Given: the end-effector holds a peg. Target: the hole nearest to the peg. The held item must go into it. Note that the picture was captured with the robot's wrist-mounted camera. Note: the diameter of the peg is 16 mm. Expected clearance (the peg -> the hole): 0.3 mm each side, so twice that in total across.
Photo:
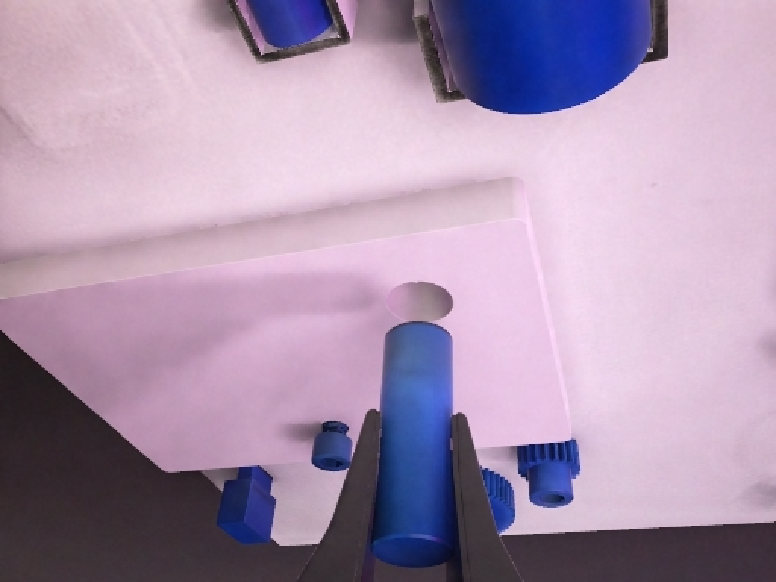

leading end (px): (418, 340)
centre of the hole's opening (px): (419, 303)
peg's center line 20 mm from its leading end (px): (416, 415)
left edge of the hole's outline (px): (386, 301)
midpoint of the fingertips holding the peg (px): (418, 428)
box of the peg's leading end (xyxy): [384, 319, 453, 360]
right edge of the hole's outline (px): (453, 304)
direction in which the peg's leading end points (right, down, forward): [0.05, -0.76, 0.65]
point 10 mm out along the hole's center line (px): (418, 335)
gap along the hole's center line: 16.6 mm
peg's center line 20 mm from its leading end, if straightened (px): (415, 417)
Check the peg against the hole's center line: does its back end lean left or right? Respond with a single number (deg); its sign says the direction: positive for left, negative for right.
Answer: -1
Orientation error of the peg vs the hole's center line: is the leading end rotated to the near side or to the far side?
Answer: far side
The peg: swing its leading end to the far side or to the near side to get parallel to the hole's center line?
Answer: near side
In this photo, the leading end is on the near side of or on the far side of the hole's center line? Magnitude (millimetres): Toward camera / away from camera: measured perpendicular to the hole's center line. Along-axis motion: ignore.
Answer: 7.1 mm to the near side
